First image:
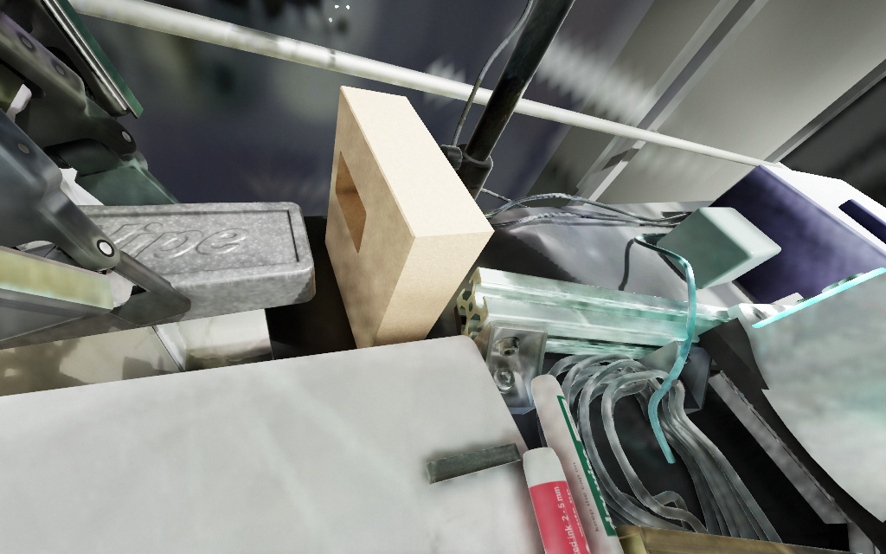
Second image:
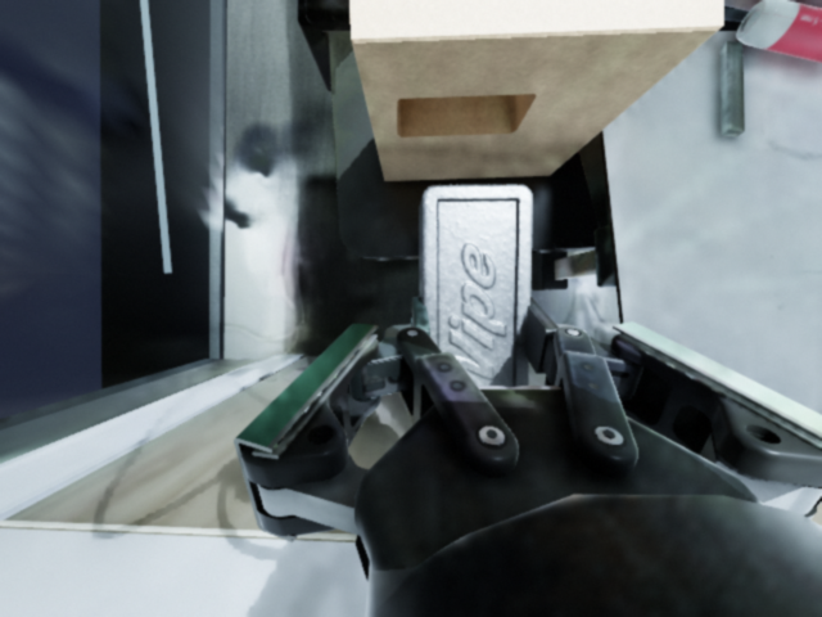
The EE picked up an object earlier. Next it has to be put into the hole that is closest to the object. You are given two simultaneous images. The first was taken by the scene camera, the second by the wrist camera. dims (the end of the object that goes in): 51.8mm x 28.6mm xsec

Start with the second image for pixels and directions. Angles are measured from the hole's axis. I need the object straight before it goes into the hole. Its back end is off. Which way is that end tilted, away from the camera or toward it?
Away from the camera.
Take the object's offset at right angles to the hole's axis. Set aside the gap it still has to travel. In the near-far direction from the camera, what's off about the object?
It's too far from the camera.
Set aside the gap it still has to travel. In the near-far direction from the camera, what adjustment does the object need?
Move it nearer the camera.
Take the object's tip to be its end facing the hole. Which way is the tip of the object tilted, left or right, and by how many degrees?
Right, 2 degrees
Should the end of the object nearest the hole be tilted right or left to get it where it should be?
left
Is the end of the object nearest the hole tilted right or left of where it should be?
right
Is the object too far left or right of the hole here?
right
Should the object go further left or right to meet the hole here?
left
